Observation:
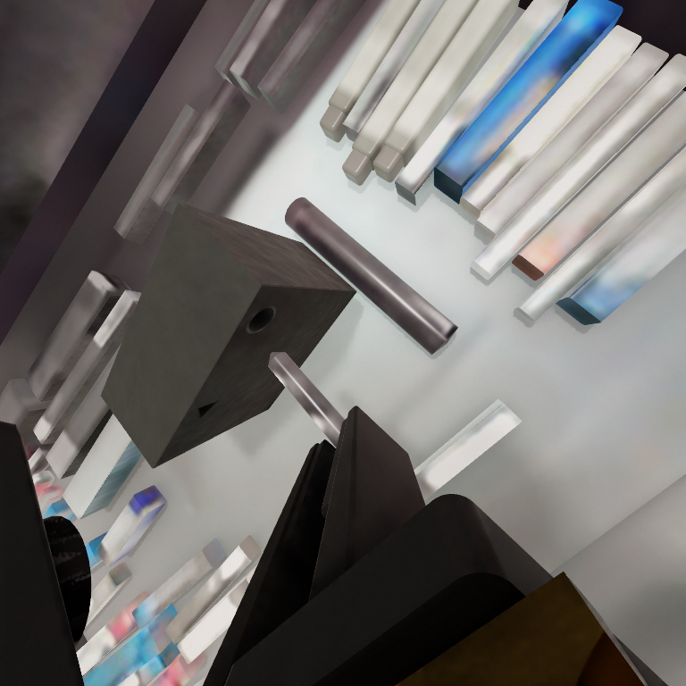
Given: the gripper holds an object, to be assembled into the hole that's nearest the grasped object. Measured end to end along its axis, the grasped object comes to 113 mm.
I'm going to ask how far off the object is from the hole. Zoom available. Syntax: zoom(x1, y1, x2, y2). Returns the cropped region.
zoom(200, 280, 330, 410)
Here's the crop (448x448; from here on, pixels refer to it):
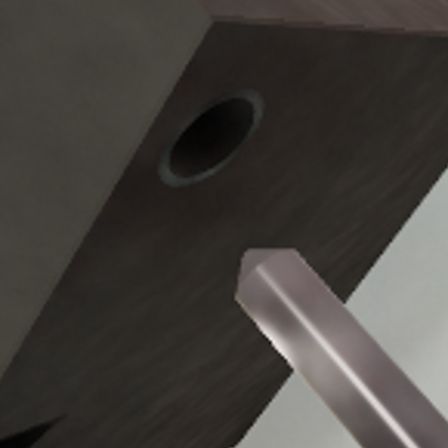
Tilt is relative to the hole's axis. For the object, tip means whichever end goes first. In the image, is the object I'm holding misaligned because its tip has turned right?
Yes
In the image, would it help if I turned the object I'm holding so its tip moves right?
No
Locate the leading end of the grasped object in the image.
(246, 252)
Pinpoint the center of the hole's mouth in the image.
(212, 138)
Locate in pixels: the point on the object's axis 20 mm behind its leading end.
(368, 392)
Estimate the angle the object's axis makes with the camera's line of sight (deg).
68 degrees
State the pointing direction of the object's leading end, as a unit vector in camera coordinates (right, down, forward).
[-0.67, -0.70, 0.24]
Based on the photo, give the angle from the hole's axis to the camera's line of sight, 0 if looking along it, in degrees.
63 degrees
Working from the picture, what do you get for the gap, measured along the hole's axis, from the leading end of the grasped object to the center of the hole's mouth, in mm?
12 mm
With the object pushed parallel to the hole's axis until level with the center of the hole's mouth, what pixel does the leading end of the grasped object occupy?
(177, 179)
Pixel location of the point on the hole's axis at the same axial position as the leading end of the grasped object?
(283, 211)
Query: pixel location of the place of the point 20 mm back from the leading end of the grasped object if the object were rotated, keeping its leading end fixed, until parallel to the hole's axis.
(374, 387)
